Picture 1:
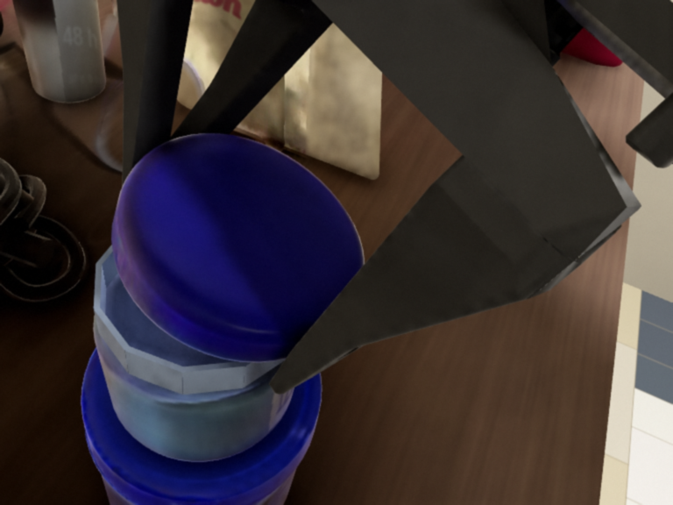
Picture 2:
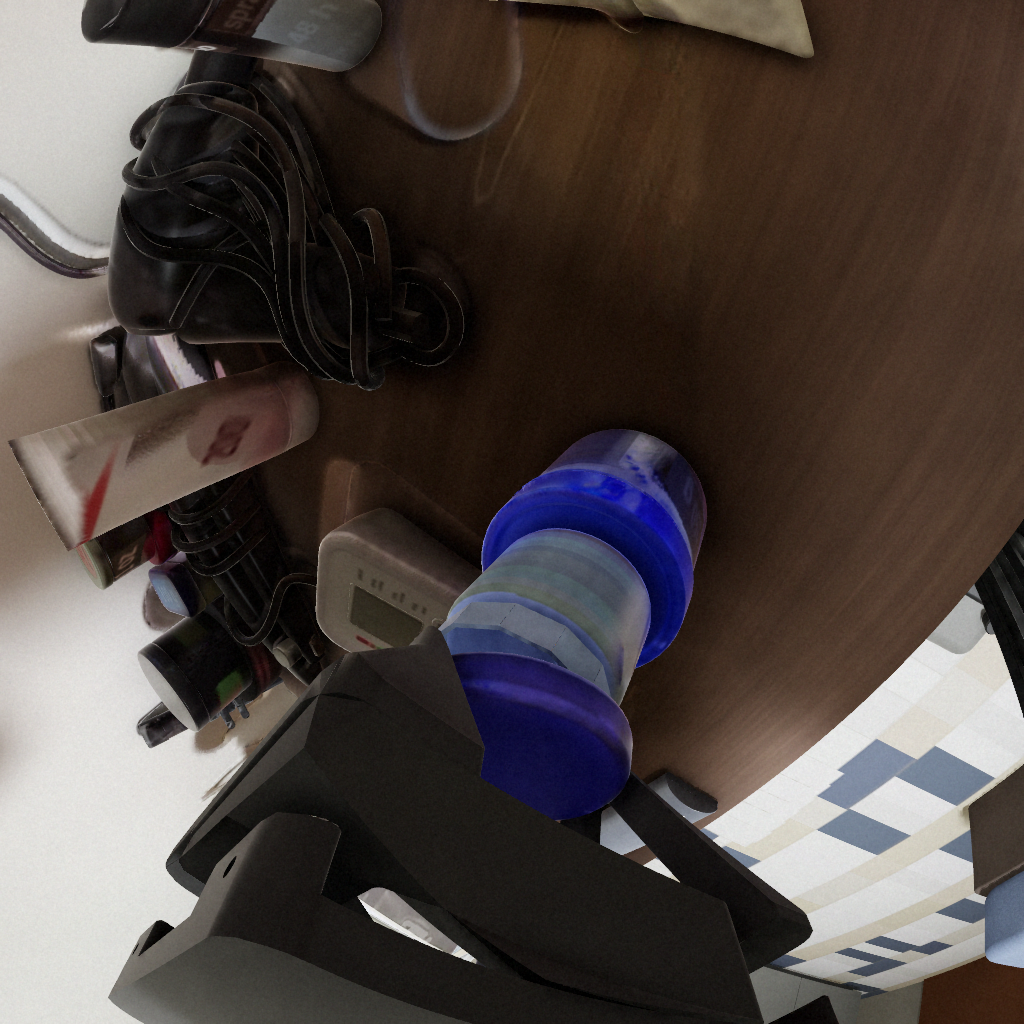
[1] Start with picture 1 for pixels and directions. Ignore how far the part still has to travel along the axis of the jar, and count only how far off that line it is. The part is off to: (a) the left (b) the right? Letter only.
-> b
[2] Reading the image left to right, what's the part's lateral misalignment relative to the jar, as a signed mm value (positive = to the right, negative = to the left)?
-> +7.5 mm
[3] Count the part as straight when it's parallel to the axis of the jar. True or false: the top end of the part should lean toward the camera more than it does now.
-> False
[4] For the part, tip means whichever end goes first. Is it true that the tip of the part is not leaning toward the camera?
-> Yes
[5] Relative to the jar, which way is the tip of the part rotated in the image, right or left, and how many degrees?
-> Left, 14 degrees
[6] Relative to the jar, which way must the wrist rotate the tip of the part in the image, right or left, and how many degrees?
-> Right, 14 degrees
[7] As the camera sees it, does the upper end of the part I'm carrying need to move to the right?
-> No
